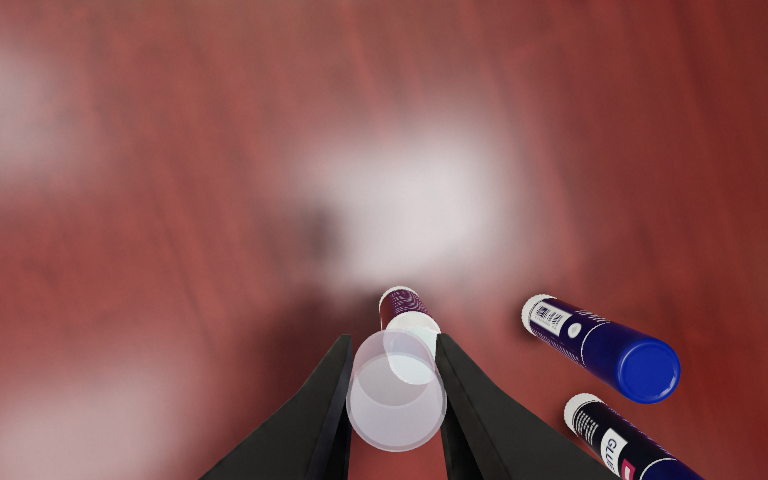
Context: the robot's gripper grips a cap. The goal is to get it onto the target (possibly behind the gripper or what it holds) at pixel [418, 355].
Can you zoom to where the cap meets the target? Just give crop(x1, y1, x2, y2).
crop(300, 250, 500, 450)
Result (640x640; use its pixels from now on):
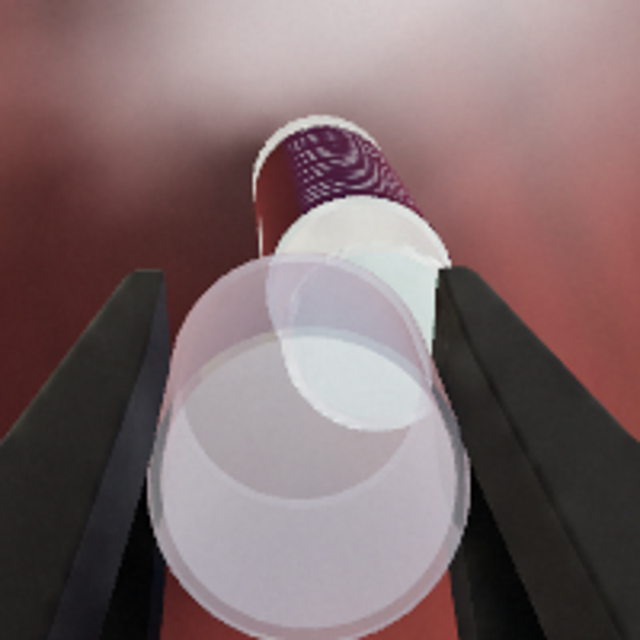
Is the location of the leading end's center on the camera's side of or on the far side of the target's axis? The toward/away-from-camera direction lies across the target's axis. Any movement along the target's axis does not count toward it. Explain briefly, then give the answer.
Leading end at (300, 380), target at (378, 337)
Gap along the axis ≈ 26.0 mm
Pushed straight on, it lands at (286, 300)
Its miss has a component of 60.0 px towards the camera
Scale that way ≈ 8.5 px/mm
Offset = 60.0 / 8.5 = 7.1 mm
Final answer: camera's side
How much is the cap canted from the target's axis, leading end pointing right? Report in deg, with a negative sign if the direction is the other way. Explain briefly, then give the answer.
Leading end at (300, 380)
20 mm back along its center line: (307, 465)
If it were straight, that would be at (315, 468)
The difference has a component of 7.2 px left
At about 12.39 px/mm, that's 7.2 / 12.39 = 0.6 mm
Its back end leans asin(0.6 / 20) = 2° that way, so its leading end points right
Final answer: 2
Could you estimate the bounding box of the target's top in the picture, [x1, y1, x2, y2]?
[281, 242, 473, 432]
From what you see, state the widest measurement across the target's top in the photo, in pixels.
194 px
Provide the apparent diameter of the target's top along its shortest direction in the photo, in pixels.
187 px
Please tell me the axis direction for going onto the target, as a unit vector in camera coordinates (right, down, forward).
[-0.04, -0.04, 1.00]
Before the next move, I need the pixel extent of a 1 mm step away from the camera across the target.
8.5
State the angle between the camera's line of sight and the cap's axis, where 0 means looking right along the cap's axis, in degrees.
19°
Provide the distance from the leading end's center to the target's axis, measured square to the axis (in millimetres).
11.5 mm
